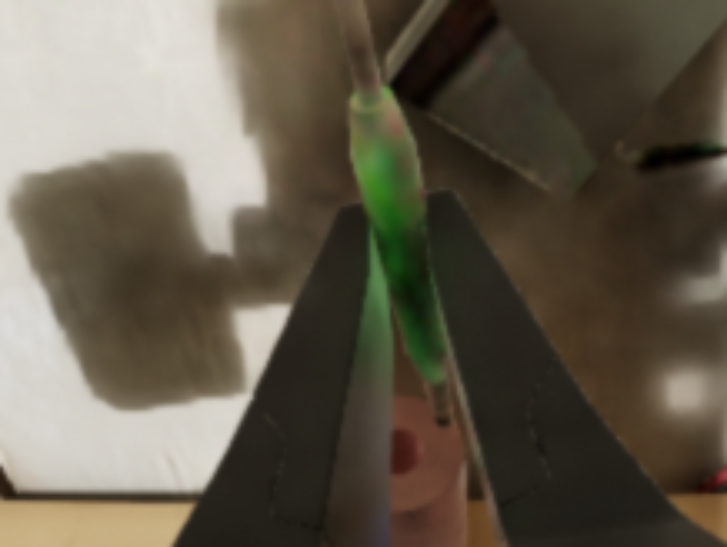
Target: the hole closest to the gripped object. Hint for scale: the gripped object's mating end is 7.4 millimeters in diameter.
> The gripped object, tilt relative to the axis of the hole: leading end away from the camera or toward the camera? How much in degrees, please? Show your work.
Leading end at (444, 420)
50 mm back along its center line: (398, 220)
If it were straight, that would be at (428, 220)
The difference has a component of 5.0 px away from the camera
At about 5.46 px/mm, that's 5.0 / 5.46 = 0.9 mm
Its back end leans asin(0.9 / 50) = 1° that way, so its leading end points toward the camera
Answer: 1° toward
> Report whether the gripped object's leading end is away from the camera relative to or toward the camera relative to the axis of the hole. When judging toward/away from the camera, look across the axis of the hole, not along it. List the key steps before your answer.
Leading end at (444, 420), hole at (395, 451)
Gap along the axis ≈ 16.0 mm
Pushed straight in, it lands at (447, 464)
Its miss has a component of 18.9 px toward the camera
Scale that way ≈ 4.56 px/mm
Offset = 18.9 / 4.56 = 4.1 mm
Answer: toward
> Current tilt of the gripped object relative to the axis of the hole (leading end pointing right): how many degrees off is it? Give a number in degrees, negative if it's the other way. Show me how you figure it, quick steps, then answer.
Leading end at (444, 420)
50 mm back along its center line: (398, 220)
If it were straight, that would be at (428, 220)
The difference has a component of 29.3 px left
At about 7.66 px/mm, that's 29.3 / 7.66 = 3.8 mm
Its back end leans asin(3.8 / 50) = 4° that way, so its leading end points right
Answer: 4
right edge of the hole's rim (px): (422, 448)
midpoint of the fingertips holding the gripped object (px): (395, 221)
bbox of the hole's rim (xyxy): [369, 428, 422, 475]
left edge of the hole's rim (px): (369, 455)
